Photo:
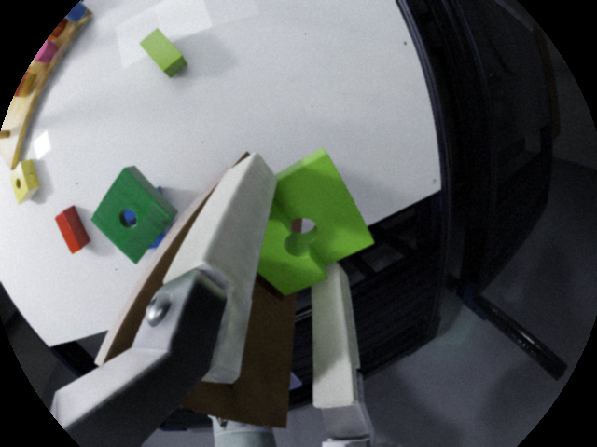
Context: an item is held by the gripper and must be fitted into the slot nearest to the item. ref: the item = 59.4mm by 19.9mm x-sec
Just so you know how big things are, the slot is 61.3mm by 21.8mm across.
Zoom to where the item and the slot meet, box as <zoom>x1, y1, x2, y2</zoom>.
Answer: <zoom>110, 130, 370, 390</zoom>
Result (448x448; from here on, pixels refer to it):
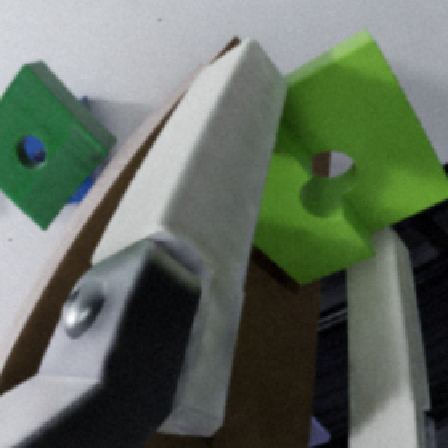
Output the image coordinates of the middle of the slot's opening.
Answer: (247, 229)
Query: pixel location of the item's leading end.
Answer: (250, 215)
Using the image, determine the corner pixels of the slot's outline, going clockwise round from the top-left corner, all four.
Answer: (195, 154), (303, 254), (297, 297), (173, 194)
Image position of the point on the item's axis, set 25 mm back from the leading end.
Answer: (315, 182)
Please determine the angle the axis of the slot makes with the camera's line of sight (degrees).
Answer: 52
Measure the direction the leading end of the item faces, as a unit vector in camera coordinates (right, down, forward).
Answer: [-0.85, 0.44, 0.28]
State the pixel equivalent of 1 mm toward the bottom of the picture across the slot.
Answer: 2.8
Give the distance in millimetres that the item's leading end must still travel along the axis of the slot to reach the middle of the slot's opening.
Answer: 10.8 mm
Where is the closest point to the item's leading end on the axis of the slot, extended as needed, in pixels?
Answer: (269, 218)
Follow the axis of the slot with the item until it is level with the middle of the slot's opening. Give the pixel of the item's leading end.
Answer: (228, 227)
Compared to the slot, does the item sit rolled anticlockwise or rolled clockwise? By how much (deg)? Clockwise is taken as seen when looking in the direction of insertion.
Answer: 3 degrees anticlockwise
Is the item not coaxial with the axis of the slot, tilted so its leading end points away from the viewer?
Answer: no
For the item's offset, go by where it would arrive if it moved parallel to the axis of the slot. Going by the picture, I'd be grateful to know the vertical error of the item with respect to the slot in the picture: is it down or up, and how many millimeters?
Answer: Up, 3.9 mm
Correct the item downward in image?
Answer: Yes
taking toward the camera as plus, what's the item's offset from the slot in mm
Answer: +8.9 mm
